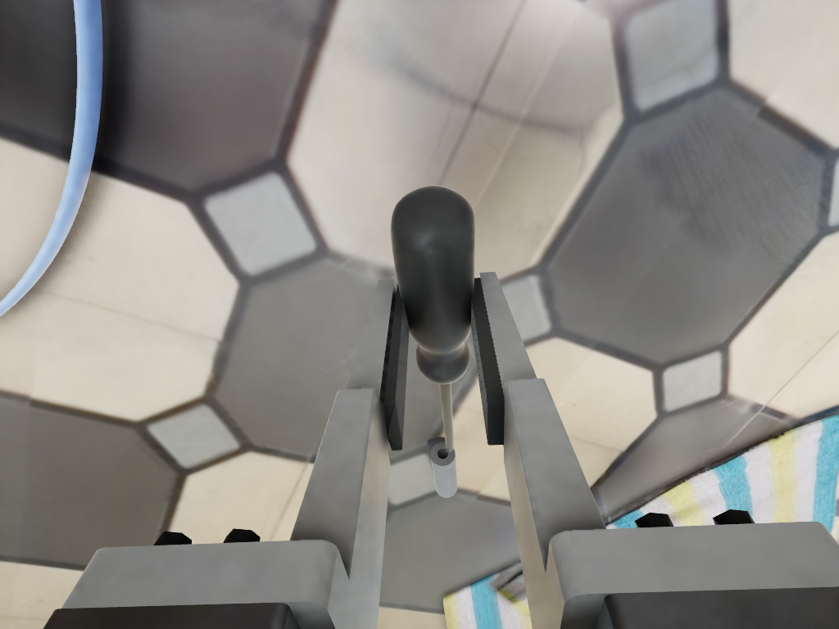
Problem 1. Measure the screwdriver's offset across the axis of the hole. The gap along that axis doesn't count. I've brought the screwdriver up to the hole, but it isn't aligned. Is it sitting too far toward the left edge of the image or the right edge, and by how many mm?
The right edge, 4.2 mm
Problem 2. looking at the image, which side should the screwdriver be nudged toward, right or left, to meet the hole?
left
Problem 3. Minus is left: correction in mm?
-4.2 mm
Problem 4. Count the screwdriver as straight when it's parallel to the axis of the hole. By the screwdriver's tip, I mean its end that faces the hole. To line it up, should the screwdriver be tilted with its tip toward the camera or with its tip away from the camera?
Tilt it 9.2° with its tip toward the camera.
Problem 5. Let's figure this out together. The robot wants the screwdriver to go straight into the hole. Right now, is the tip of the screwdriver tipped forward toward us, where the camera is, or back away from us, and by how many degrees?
Back away from us, 9.2 degrees.
